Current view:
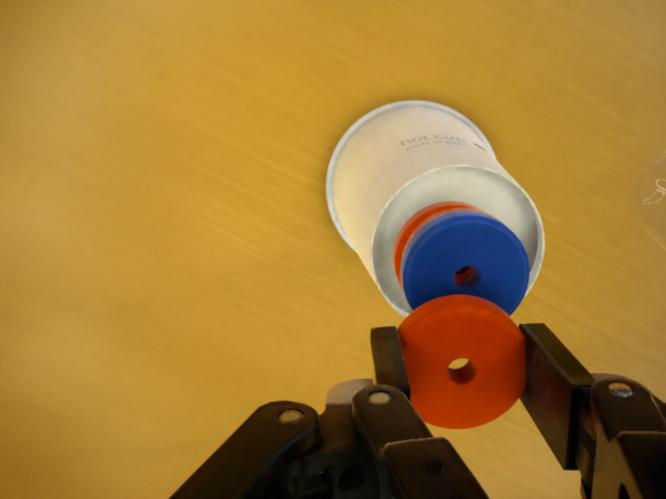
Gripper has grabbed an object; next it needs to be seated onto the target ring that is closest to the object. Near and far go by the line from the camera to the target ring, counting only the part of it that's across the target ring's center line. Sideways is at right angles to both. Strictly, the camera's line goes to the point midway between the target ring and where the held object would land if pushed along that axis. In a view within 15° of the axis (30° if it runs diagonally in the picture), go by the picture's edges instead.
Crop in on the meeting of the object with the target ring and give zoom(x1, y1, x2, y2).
zoom(326, 159, 666, 499)
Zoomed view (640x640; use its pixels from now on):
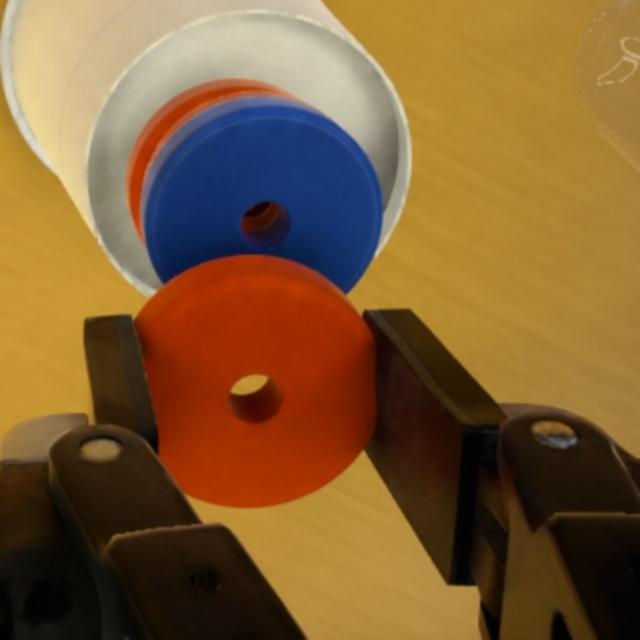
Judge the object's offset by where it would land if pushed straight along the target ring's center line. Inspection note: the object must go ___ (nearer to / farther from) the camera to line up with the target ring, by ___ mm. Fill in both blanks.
Nearer to, 13.4 mm
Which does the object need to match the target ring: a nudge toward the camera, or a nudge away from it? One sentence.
It needs a nudge toward the camera.
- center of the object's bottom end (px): [242, 367]
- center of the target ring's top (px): [266, 225]
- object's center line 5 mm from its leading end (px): [248, 383]
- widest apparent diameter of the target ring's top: 241 px
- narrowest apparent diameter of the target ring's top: 219 px
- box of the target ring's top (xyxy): [147, 110, 384, 334]
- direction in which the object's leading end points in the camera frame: [0.00, -0.30, 0.96]
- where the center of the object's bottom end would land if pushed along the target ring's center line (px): [226, 333]
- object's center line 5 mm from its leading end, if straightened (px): [249, 383]
